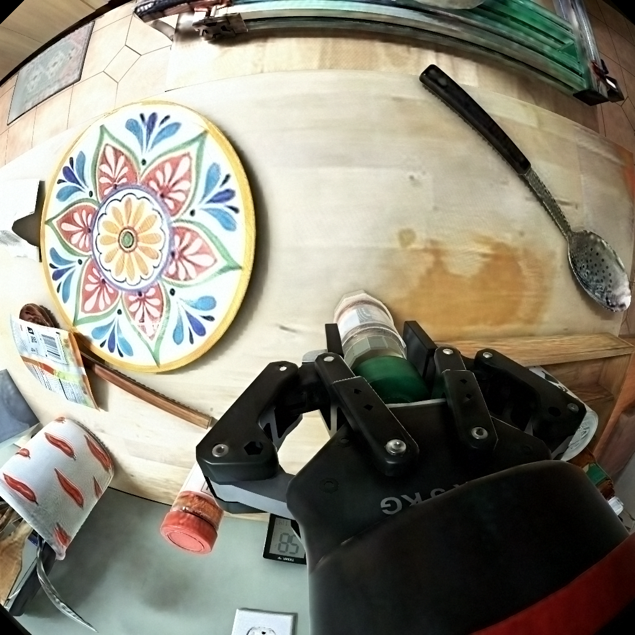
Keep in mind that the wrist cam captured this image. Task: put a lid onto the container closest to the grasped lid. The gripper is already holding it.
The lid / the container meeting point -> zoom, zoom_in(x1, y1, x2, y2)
zoom_in(320, 320, 440, 440)
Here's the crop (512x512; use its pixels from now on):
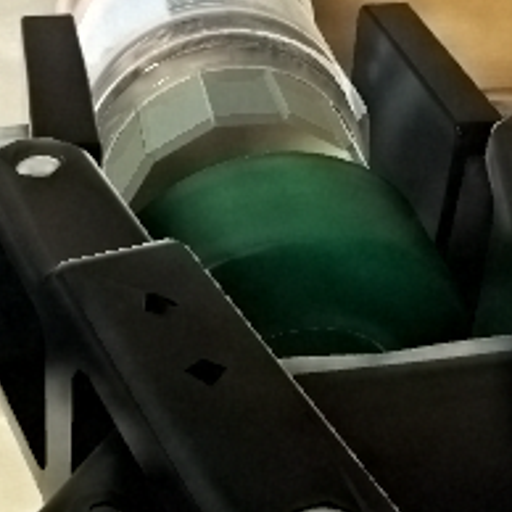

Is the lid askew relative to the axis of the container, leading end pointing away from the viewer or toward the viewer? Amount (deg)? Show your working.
Leading end at (263, 292)
10 mm back along its center line: (280, 349)
If it were straight, that would be at (277, 339)
The difference has a component of 11.4 px away from the viewer
At about 7.34 px/mm, that's 11.4 / 7.34 = 1.6 mm
Its back end leans asin(1.6 / 10) = 9° that way, so its leading end points toward the viewer
Answer: toward, 9°

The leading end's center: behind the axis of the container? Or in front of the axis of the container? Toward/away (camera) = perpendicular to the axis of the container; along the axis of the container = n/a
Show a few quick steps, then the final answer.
Leading end at (263, 292), container at (248, 241)
Gap along the axis ≈ 8.5 mm
Pushed straight on, it lands at (252, 256)
Its miss has a component of 15.8 px away from the viewer
Scale that way ≈ 7.01 px/mm
Offset = 15.8 / 7.01 = 2.3 mm
Answer: behind

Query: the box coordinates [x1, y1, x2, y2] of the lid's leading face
[93, 149, 427, 412]

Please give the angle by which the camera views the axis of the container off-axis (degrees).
31°

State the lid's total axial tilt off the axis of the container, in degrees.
9°
